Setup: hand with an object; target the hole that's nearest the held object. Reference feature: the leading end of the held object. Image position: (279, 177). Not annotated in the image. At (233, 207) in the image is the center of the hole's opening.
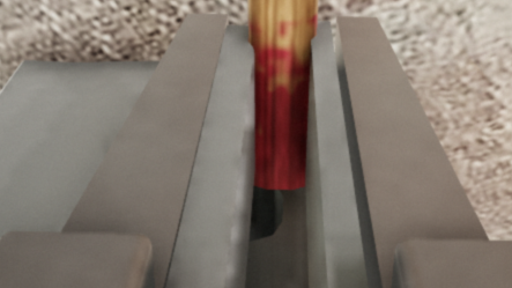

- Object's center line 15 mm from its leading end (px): (282, 54)
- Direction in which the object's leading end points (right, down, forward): [-0.02, 0.84, 0.54]
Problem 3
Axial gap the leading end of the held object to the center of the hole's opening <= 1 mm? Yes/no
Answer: No
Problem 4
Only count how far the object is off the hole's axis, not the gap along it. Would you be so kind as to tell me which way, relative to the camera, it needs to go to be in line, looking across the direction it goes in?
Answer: Away from the camera
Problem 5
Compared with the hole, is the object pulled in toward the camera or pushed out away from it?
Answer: Pulled in
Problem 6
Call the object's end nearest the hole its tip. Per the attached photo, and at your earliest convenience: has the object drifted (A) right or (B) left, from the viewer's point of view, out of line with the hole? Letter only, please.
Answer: A
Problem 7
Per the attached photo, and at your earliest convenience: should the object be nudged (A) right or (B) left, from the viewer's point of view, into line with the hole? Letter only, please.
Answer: B
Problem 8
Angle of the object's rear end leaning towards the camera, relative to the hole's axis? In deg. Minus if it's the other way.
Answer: 1
